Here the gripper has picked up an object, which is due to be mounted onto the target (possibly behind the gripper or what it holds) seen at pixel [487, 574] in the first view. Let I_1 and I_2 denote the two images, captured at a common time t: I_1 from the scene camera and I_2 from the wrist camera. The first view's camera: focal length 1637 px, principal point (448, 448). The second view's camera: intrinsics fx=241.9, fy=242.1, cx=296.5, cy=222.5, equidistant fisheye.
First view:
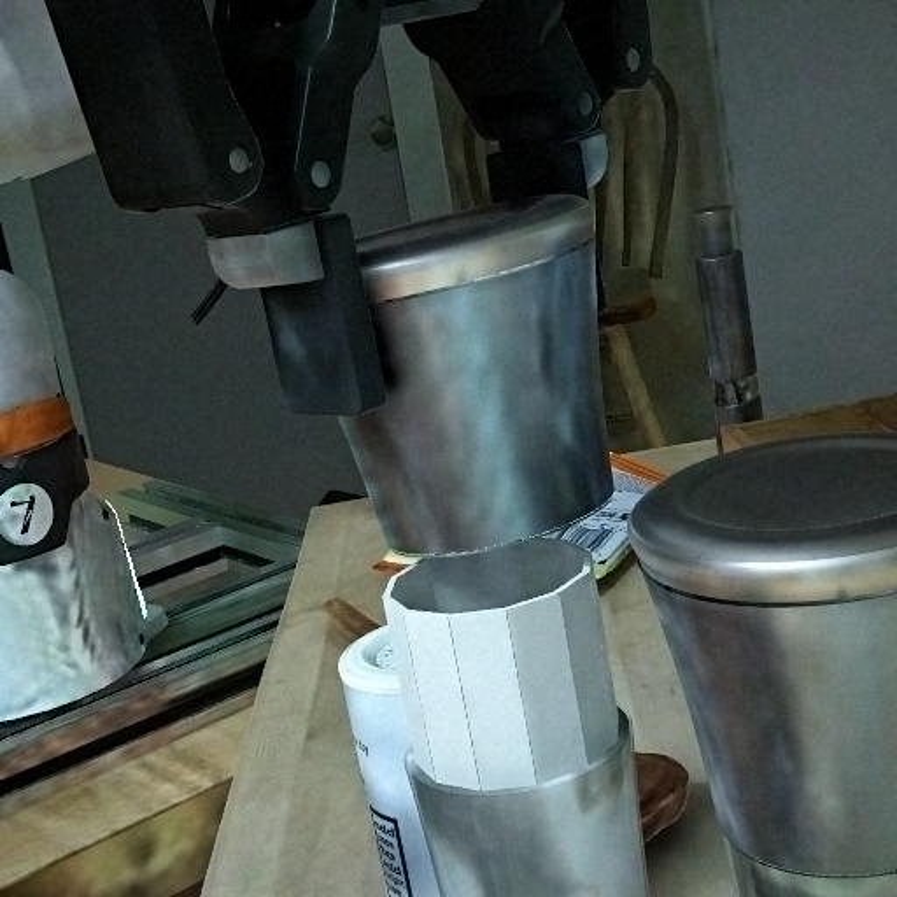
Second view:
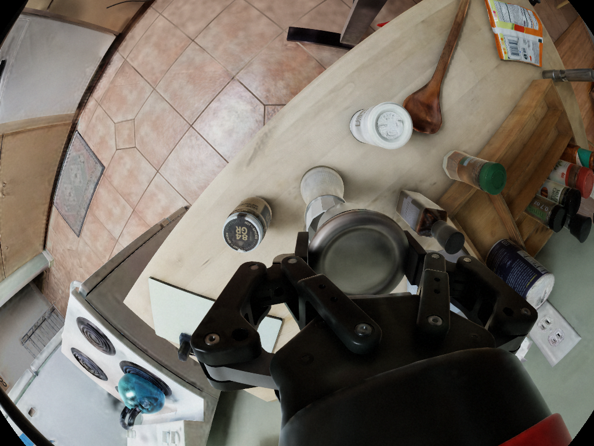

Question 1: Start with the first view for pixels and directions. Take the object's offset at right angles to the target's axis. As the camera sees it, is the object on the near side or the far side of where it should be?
the far side

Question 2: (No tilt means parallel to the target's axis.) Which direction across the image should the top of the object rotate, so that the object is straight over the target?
Right

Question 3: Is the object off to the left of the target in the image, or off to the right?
It's off to the right.

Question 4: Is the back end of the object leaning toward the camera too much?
No
